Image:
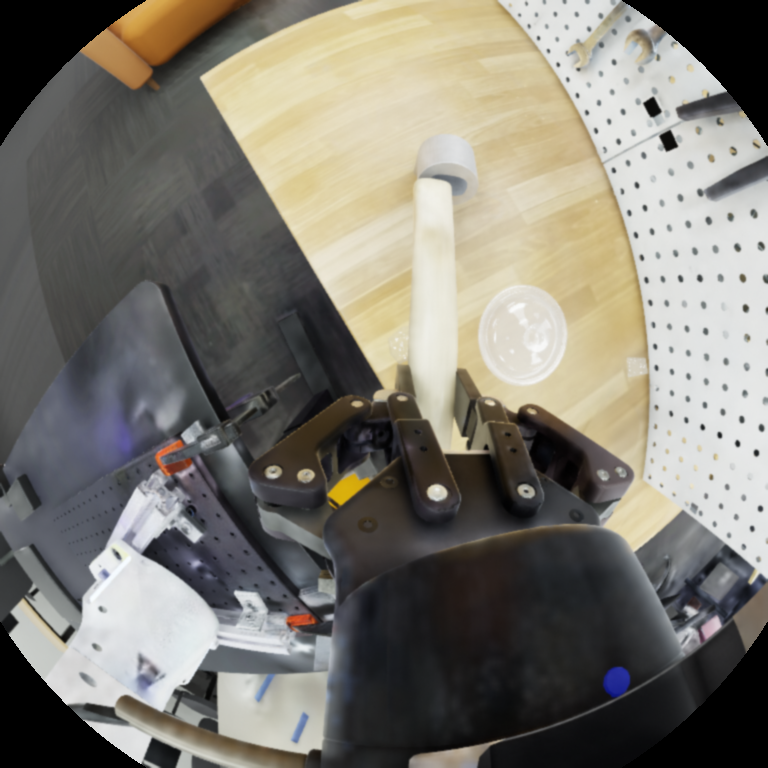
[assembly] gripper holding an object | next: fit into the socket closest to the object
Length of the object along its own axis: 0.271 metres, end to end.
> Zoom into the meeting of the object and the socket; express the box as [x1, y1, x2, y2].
[340, 150, 510, 320]
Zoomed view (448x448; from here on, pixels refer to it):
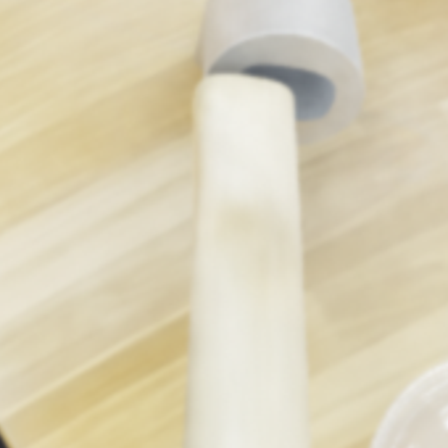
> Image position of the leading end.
[243, 97]
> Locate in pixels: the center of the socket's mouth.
[284, 93]
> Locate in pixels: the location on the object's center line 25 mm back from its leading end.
[244, 161]
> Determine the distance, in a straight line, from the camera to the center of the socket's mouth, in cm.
24.4 cm
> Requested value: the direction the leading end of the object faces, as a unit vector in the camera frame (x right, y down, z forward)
[0.06, -0.99, 0.15]
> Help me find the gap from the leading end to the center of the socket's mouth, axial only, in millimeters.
2.2
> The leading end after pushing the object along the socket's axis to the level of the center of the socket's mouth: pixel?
[243, 92]
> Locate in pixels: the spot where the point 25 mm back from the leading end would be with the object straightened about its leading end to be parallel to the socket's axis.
[243, 158]
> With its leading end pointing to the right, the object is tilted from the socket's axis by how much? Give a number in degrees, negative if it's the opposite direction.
-1
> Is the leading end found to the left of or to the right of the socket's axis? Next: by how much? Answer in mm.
11.5 mm left
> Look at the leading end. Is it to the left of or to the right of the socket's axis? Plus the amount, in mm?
11.5 mm left
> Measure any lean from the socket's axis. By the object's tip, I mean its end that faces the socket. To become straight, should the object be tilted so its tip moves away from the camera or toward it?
It should be tilted so its tip moves away from the camera.
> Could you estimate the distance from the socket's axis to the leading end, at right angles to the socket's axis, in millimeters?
11.5
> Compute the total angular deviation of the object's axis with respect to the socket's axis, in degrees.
4
